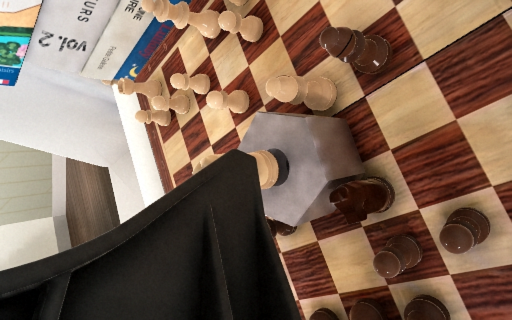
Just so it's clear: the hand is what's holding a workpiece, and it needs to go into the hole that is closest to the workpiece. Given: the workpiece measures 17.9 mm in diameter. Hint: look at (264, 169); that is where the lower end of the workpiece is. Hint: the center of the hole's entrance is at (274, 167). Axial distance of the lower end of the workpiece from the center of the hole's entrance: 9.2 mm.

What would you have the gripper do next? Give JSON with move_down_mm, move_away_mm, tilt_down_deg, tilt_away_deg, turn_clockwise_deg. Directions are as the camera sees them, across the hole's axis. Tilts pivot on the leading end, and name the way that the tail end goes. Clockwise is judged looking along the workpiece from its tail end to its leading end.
{"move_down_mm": -0.4, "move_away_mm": 1.8, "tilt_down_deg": 0, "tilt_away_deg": -1, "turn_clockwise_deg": 0}

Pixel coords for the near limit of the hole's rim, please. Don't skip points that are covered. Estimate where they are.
(289, 165)

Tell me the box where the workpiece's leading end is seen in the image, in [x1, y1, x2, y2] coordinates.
[250, 150, 279, 188]

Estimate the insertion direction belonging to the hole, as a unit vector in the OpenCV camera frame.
[0.68, -0.07, 0.73]

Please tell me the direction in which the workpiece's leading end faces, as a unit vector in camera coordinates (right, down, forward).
[0.69, -0.06, 0.72]

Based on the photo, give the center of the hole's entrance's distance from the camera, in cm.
15.9 cm

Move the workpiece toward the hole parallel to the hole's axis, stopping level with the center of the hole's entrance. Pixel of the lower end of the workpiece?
(277, 167)
